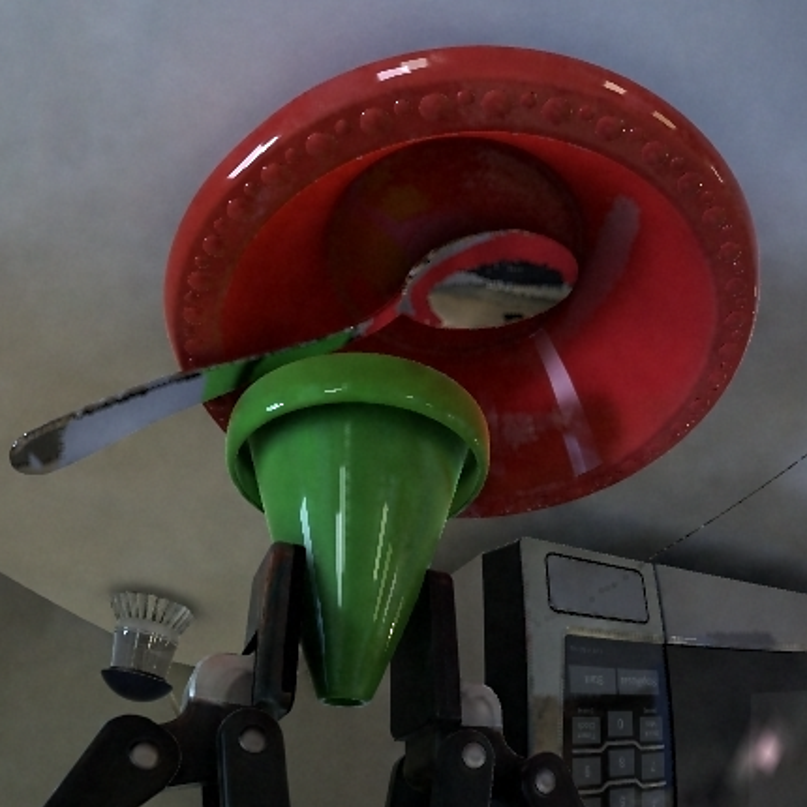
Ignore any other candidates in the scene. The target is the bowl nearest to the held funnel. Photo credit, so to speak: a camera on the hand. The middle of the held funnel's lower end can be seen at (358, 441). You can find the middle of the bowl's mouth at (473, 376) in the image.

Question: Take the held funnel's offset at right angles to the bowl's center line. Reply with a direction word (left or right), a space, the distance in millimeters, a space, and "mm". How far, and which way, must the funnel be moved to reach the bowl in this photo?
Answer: right 29.7 mm

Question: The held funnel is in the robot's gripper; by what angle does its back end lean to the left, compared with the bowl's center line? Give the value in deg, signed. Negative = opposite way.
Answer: -1

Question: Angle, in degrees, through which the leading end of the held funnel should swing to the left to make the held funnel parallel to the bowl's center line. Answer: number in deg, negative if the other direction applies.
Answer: -1

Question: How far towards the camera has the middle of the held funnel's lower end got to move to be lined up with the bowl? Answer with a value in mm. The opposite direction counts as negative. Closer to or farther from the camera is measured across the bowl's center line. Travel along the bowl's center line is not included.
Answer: 22.8

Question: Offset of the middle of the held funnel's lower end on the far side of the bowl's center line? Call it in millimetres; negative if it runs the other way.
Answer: 22.8

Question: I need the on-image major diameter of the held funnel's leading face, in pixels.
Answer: 257

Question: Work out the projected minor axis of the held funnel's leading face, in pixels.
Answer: 156

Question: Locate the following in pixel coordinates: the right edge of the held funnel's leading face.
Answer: (487, 437)

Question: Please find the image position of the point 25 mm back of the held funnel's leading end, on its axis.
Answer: (354, 523)

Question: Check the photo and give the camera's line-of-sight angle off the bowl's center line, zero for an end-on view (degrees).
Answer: 48

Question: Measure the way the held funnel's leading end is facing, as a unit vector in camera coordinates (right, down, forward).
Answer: [0.11, -0.79, 0.61]

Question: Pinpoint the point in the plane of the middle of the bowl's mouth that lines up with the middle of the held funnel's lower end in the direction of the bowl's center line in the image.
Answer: (358, 435)
